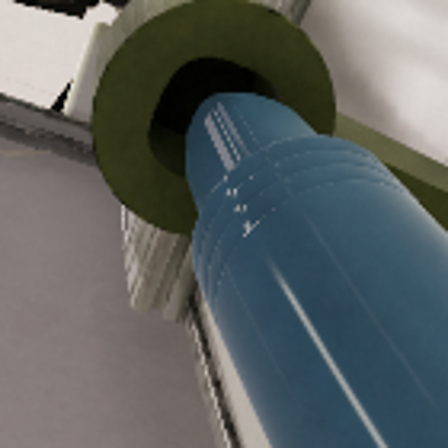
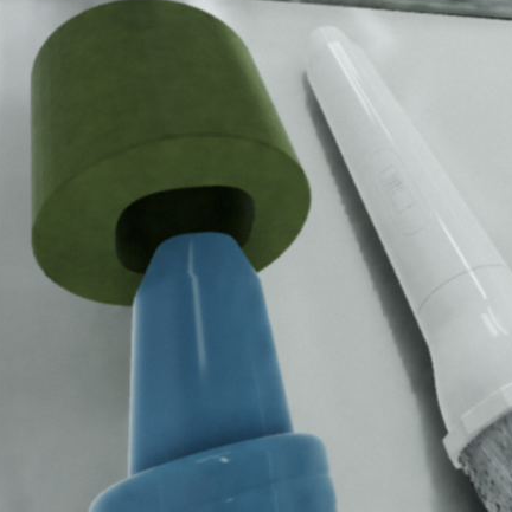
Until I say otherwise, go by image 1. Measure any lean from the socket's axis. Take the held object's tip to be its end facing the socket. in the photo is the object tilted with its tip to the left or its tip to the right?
left
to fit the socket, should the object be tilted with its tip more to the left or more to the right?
right
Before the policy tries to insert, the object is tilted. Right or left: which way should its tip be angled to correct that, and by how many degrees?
Right, 2 degrees
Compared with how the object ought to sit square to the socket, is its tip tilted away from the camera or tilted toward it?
Toward it
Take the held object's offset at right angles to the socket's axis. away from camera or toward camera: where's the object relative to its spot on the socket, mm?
away from camera, 1 mm
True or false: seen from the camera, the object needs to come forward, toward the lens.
True
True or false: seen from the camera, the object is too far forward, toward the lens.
False
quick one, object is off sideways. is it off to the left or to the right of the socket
to the right
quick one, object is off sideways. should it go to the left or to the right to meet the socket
to the left
